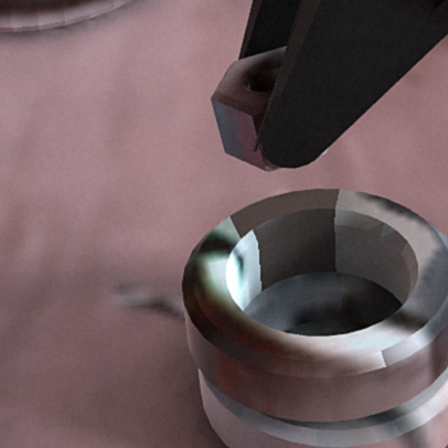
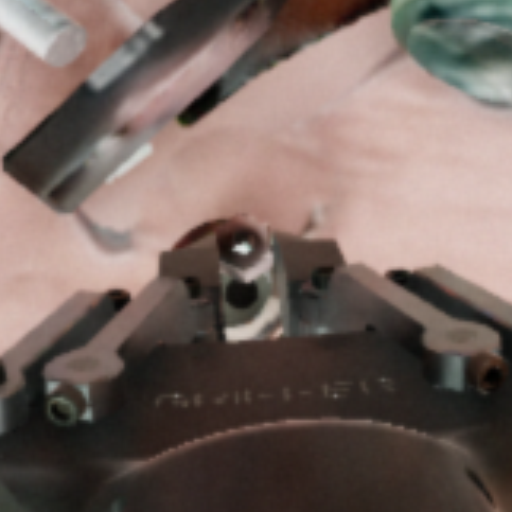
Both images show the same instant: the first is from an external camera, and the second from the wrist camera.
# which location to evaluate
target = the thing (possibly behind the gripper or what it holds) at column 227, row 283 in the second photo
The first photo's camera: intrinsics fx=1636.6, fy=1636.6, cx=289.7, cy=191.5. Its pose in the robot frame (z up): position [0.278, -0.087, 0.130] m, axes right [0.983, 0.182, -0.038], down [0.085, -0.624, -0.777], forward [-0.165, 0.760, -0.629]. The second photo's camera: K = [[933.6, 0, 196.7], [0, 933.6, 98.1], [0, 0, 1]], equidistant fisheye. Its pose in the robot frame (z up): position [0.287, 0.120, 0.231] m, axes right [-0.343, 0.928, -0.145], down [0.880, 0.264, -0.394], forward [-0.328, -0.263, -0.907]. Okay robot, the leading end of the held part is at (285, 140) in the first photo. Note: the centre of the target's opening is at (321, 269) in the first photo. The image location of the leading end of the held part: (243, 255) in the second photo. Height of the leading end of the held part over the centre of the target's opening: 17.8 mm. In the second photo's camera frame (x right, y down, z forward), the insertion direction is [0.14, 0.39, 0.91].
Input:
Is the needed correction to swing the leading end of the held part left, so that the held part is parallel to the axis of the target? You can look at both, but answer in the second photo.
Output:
no

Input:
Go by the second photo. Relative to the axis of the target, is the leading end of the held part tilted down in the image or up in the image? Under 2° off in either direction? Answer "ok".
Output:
down

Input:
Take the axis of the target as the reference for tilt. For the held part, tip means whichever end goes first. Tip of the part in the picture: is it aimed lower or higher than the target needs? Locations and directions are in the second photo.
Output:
lower

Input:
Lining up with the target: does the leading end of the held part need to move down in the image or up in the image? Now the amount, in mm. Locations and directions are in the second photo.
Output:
3.2 mm down

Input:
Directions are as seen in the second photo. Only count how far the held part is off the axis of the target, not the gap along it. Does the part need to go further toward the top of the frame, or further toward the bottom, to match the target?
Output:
Further toward the bottom
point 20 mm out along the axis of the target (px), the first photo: (317, 152)
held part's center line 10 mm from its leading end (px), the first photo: (269, 75)
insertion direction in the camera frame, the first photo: [0.04, 0.78, 0.63]
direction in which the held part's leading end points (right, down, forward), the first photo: [0.20, 0.81, 0.56]
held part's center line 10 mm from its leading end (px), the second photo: (243, 240)
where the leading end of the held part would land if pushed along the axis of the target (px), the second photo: (249, 271)
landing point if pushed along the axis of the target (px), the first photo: (290, 243)

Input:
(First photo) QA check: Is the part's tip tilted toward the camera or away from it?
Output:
The tip is tilted 4° toward the camera.

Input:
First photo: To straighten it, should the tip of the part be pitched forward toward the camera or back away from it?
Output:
The tip should be pitched back away from the camera.

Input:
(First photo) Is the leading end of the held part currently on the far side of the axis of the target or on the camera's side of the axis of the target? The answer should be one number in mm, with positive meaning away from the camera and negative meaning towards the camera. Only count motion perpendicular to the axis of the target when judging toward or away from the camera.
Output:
5.6

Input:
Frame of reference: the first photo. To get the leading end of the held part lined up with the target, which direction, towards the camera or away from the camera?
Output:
towards
